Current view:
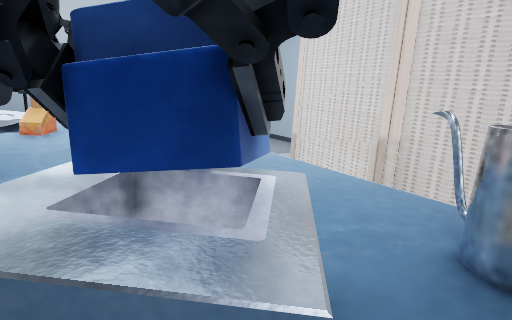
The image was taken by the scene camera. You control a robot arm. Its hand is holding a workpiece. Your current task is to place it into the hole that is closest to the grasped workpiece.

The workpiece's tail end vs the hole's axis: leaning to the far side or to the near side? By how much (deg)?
far side, 8°
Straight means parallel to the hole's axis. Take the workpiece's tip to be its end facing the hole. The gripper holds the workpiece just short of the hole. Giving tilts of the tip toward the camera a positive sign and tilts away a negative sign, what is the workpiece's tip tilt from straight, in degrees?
+8°
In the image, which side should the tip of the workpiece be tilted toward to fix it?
Left
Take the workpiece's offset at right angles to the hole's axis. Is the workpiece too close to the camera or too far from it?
Too far
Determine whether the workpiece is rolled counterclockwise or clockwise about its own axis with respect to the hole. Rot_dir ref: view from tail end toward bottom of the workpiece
clockwise
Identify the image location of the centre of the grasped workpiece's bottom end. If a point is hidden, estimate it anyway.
(187, 161)
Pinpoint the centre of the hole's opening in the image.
(175, 190)
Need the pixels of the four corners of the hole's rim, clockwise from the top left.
(43, 209), (133, 166), (261, 178), (244, 229)
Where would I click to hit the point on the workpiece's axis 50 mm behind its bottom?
(177, 42)
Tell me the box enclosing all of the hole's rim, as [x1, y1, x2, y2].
[43, 166, 261, 229]
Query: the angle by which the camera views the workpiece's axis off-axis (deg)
86°
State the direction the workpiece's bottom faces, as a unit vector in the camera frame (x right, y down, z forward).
[0.07, 0.99, 0.09]
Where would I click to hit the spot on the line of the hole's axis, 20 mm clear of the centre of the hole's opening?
(176, 140)
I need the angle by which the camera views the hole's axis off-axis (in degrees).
73°
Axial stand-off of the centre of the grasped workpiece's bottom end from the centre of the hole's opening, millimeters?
9.0 mm
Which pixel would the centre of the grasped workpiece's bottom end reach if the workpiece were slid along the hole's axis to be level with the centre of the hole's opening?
(186, 182)
